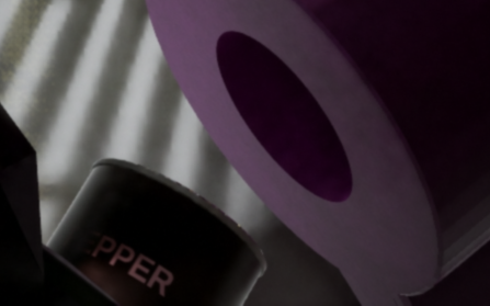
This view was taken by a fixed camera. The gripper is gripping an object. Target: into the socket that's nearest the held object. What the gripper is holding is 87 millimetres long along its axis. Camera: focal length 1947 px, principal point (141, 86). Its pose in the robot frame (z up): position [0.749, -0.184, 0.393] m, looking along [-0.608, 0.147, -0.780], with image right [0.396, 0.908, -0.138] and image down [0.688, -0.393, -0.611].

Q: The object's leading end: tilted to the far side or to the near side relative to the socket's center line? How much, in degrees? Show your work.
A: If it were straight, the object would be seen about 74° from end-on
It's seen about 74° from end-on
Its rear end leans 74 - 74 = 0°
So: 0°

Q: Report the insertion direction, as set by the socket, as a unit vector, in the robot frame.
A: [-0.27, 0.96, 0.00]

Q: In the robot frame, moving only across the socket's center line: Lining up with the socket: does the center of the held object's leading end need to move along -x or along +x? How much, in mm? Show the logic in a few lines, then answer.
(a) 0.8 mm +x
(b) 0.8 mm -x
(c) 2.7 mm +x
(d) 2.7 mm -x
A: Move toward the bottom of the picture ≈ -3.3 mm, along [0.82, 0.23, -0.52]
Move to the far side ≈ -10.9 mm, along [-0.50, -0.14, -0.85]
x: -3.3 × 0.82 + -10.9 × -0.5 = 2.7 mm
So: c

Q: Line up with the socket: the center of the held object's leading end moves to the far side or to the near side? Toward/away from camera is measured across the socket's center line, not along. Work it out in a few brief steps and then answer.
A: Leading end at (180, 216), socket at (282, 117)
Gap along the axis ≈ 28.4 mm
Pushed straight in, it lands at (278, 140)
Its miss has a component of 17.5 px to the far side
Scale that way ≈ 1.61 px/mm
Offset = 17.5 / 1.61 = 10.9 mm
So: near side

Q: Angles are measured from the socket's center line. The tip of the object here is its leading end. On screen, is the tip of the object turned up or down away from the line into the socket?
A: up

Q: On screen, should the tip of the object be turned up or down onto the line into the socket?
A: down
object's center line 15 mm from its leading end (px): (145, 274)
